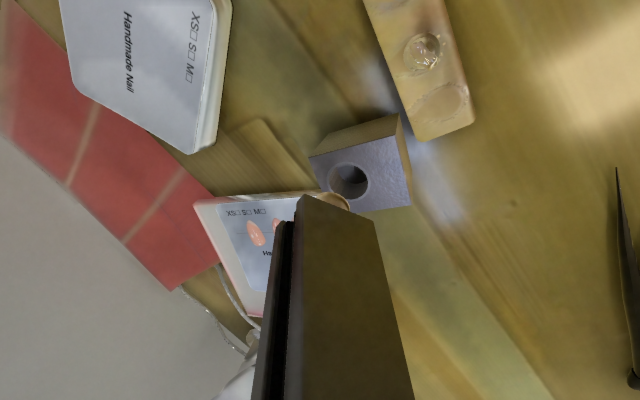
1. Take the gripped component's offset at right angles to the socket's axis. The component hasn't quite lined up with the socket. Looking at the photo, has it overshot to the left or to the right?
It has overshot to the left.

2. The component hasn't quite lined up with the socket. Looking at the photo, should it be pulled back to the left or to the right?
It should be pulled back to the right.

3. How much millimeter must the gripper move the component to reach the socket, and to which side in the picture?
1.7 mm to the right

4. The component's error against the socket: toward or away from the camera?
Toward

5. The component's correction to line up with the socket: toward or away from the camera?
Away
